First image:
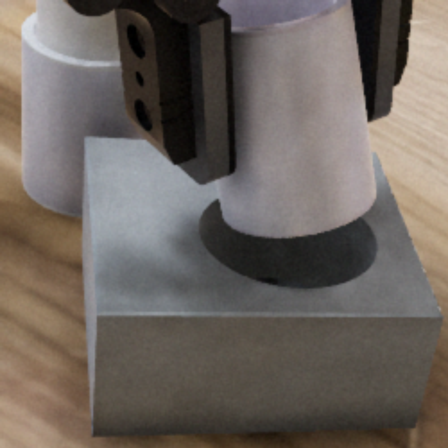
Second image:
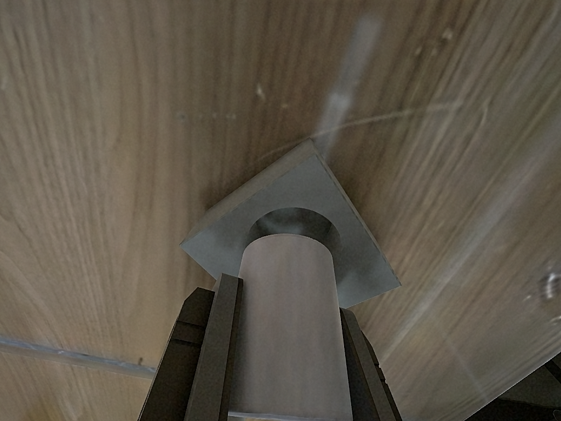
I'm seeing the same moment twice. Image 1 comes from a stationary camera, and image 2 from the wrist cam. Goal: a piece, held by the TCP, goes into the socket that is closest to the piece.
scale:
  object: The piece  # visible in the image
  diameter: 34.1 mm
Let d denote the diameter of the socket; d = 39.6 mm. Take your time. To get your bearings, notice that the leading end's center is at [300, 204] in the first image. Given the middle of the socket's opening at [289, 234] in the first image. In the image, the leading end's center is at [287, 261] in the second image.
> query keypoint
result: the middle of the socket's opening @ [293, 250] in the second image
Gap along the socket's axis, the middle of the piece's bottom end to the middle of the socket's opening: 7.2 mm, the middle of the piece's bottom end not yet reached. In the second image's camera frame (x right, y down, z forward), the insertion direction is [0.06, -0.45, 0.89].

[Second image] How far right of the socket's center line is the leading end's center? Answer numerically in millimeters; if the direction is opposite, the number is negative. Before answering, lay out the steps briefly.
Leading end at [287, 261], socket at [293, 250]
Gap along the axis ≈ 7.2 mm
Pushed straight in, it lands at [287, 249]
Its miss has a component of 5.3 px left
Scale that way ≈ 2.44 px/mm
Offset = 5.3 / 2.44 = 2.2 mm
Final answer: -2.2

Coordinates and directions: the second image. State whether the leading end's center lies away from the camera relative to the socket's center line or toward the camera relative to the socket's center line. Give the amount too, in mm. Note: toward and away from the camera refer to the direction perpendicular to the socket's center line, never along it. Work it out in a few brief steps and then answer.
The second image: leading end at [287, 261], socket at [293, 250]
The first image: leading end at [300, 204], socket at [289, 234]
Let g be the gap along the axis, d the offset away from the second image's camera, and s the offset to the right in the second image
s ≈ -2.2 mm
In the second image it looks 4.0 mm out along the axis: 0.6 g + 0.8 d + 0.02 s = 4.0
In the first image it looks 1.3 mm across the axis (right is positive): -0.92 d - 0.39 s = 1.3
Solving: g = 7.4 mm, d = -0.5 mm
Final answer: Toward, 0.5 mm

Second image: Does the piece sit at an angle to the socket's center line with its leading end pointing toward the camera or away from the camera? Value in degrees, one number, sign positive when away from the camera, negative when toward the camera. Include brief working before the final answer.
If it were straight, the piece would be seen about 40° from end-on
It's seen about 58° from end-on
Its tail end leans 58 - 40 = 18° away from the camera, so its leading end points toward the camera
Final answer: -18
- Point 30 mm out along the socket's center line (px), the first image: [307, 114]
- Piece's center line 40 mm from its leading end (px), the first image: [269, 23]
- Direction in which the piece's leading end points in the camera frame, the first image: [0.09, 0.85, 0.52]
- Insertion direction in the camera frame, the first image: [-0.21, 0.77, 0.60]
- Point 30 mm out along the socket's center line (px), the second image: [292, 313]
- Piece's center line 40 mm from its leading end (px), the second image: [281, 397]
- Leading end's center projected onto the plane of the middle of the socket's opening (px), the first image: [295, 231]
